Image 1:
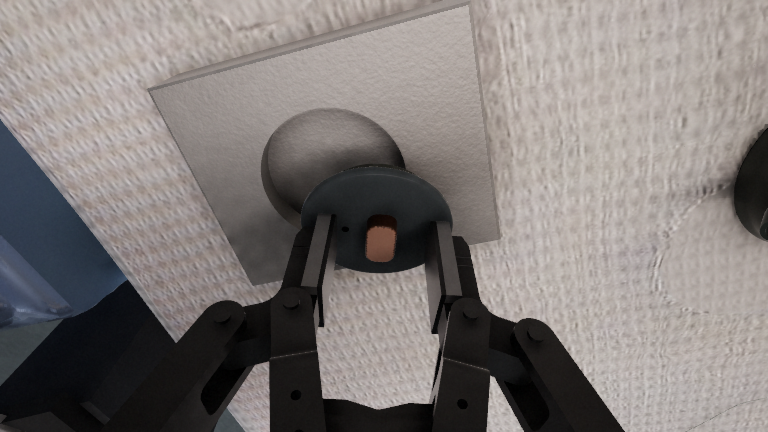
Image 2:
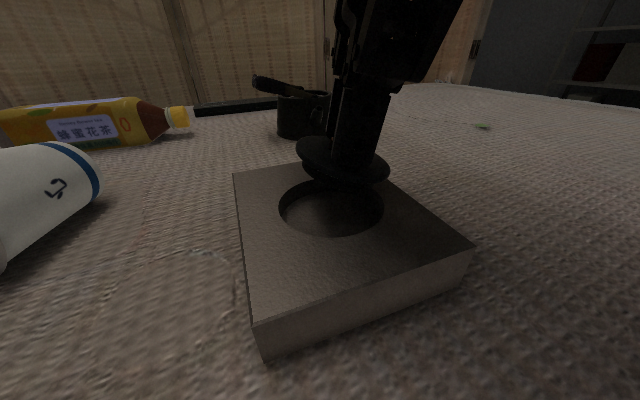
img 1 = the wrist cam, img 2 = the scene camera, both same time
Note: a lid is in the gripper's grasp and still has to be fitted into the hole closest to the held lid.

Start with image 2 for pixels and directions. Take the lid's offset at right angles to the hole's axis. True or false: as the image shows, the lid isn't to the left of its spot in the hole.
True

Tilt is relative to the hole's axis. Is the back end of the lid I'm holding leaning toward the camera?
No.

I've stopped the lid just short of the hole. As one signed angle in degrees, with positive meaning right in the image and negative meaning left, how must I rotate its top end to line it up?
-16°

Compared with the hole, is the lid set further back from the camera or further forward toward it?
Further back

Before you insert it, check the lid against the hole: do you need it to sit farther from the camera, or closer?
Closer

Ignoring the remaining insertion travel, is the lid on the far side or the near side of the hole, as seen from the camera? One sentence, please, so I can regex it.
It is on the far side.
